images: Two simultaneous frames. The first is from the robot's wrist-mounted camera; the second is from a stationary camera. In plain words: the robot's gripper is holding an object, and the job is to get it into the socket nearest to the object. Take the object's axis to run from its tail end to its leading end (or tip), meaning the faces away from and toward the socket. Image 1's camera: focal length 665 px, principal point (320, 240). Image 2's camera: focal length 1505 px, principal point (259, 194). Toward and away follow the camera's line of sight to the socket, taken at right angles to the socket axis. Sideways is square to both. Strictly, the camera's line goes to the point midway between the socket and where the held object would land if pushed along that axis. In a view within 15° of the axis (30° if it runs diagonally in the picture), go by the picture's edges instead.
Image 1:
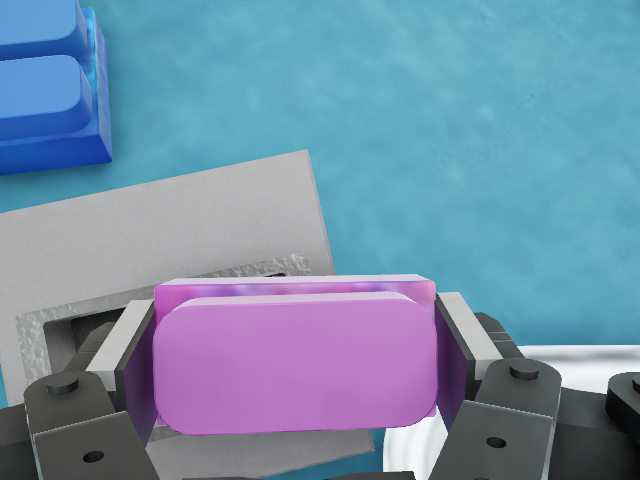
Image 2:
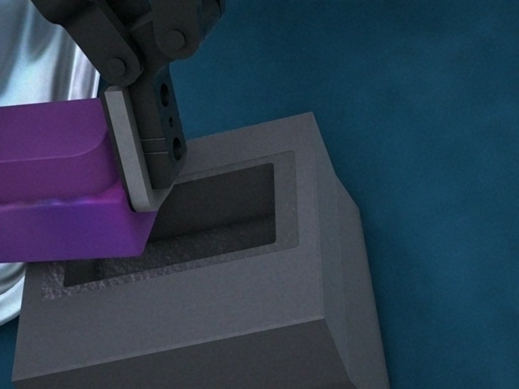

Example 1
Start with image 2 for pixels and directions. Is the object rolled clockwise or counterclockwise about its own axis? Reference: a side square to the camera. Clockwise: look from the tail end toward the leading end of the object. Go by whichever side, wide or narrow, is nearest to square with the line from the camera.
Clockwise

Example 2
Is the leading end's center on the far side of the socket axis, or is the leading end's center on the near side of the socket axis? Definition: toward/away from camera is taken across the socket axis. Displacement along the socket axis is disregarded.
Far side

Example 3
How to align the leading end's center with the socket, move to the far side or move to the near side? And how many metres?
Near side, 0.0134 m

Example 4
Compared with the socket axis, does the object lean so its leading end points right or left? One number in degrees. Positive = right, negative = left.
-3

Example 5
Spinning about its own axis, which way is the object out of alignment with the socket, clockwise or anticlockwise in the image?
It's out clockwise.

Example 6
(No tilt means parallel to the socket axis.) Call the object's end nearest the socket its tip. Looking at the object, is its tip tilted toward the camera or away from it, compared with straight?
toward

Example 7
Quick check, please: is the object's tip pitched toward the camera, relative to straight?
Yes
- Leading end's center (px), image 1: (297, 337)
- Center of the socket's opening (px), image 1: (177, 357)
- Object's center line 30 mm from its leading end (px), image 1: (299, 361)
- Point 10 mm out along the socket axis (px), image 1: (170, 361)
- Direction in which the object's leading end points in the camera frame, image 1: [-0.05, -0.02, 1.00]
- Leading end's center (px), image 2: (59, 226)
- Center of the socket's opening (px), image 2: (169, 224)
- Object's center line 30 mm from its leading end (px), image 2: (22, 148)
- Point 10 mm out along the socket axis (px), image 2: (158, 201)
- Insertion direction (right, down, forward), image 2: [0.29, 0.67, 0.68]
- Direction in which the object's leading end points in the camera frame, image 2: [0.26, 0.74, 0.62]
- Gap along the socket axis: 0.0076 m
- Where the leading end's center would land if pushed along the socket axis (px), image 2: (68, 242)
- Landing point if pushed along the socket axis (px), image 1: (297, 335)

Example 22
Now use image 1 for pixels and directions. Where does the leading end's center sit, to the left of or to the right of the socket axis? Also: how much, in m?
Right, 0.0310 m

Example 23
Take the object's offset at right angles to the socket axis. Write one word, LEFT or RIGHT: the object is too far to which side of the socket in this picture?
RIGHT
